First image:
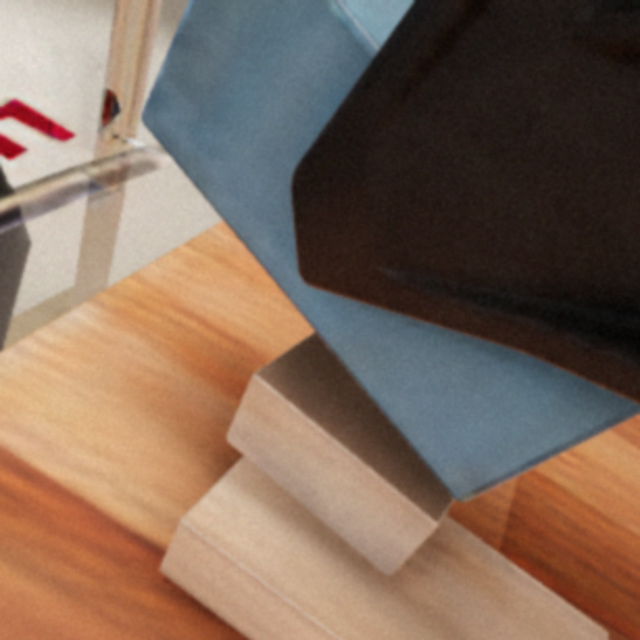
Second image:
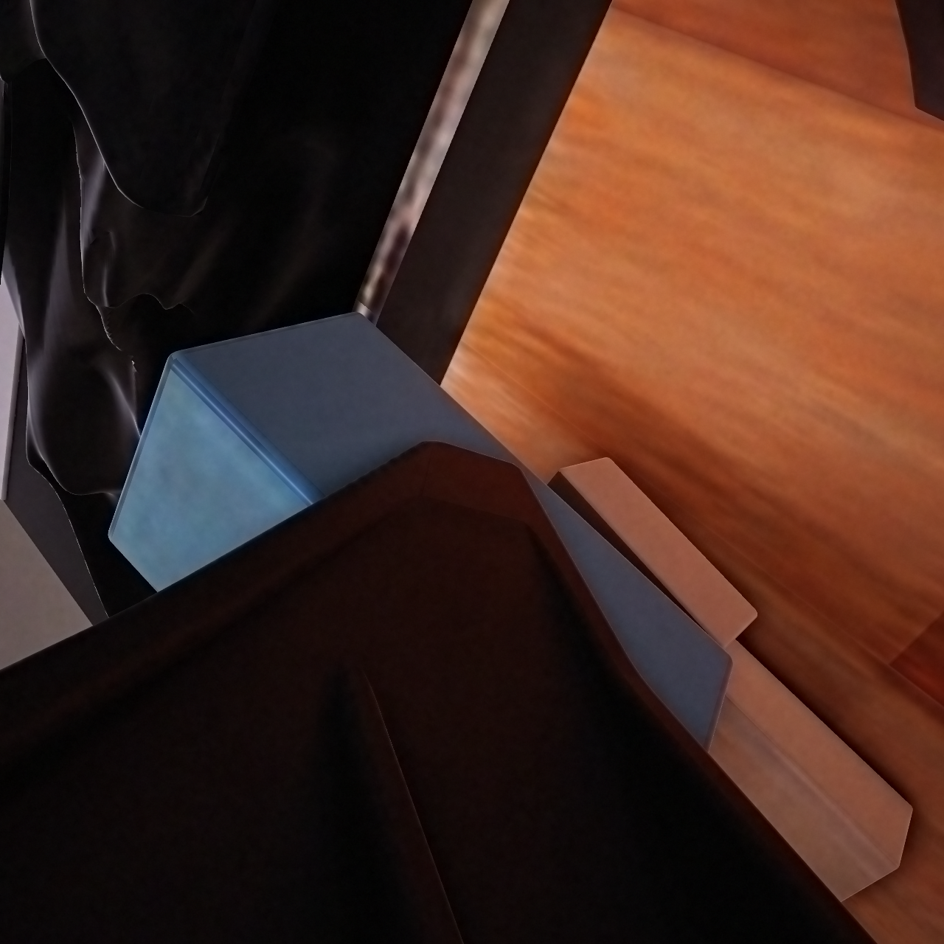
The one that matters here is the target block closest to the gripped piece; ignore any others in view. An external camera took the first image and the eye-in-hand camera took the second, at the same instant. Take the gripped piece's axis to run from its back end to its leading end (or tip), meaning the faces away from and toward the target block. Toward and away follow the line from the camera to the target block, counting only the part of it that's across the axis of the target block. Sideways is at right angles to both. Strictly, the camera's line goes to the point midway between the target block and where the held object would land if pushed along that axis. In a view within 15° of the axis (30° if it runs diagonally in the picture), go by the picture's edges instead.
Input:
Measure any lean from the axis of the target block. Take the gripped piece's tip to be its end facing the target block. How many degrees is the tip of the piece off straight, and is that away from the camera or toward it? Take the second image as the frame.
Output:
3°, away from the camera
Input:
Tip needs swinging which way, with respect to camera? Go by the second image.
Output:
Toward the camera.
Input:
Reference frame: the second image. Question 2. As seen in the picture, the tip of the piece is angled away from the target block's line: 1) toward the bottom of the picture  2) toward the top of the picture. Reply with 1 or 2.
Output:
2
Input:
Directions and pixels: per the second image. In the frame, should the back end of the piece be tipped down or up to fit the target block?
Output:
up
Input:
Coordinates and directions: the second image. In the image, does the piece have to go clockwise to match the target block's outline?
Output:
No.
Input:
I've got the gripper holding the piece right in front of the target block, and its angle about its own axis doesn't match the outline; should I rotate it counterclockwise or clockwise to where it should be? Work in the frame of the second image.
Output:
Rotate it 2° counterclockwise.
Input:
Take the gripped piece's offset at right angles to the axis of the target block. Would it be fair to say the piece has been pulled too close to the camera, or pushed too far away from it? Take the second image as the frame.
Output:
pushed
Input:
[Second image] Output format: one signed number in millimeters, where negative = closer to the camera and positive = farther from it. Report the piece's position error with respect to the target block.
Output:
1.2
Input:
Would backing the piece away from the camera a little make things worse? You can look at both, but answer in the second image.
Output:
Yes
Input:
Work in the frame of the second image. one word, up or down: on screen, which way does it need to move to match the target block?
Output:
down
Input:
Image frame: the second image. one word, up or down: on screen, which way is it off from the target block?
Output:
up
